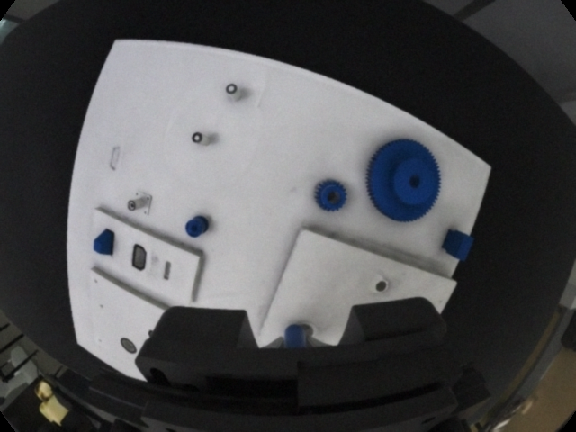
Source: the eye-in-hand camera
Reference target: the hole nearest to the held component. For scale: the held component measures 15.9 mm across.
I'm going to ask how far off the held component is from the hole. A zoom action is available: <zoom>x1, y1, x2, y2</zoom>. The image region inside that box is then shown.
<zoom>240, 300, 340, 400</zoom>
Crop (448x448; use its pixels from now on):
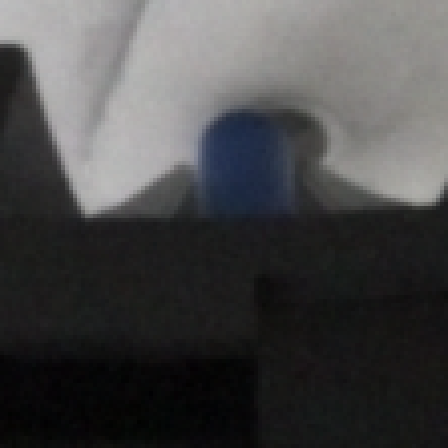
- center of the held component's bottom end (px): [243, 149]
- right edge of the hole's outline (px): [328, 143]
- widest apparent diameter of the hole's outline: 95 px
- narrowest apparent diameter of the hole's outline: 71 px
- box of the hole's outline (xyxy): [233, 109, 327, 181]
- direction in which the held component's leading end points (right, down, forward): [0.01, 0.06, 1.00]
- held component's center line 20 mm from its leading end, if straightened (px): [245, 222]
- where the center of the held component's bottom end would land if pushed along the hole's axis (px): [243, 135]
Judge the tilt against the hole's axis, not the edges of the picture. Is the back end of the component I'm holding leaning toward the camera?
Yes.
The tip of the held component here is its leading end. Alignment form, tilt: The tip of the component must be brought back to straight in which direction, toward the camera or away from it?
The tip must be brought back 14° toward the camera.
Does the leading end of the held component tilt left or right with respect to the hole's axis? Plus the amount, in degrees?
left, 1 degree
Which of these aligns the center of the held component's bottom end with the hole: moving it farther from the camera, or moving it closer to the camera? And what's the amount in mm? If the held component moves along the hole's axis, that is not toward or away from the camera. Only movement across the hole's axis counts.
farther, 3.0 mm
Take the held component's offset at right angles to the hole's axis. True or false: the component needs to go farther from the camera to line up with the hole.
True
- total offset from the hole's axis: 7.3 mm
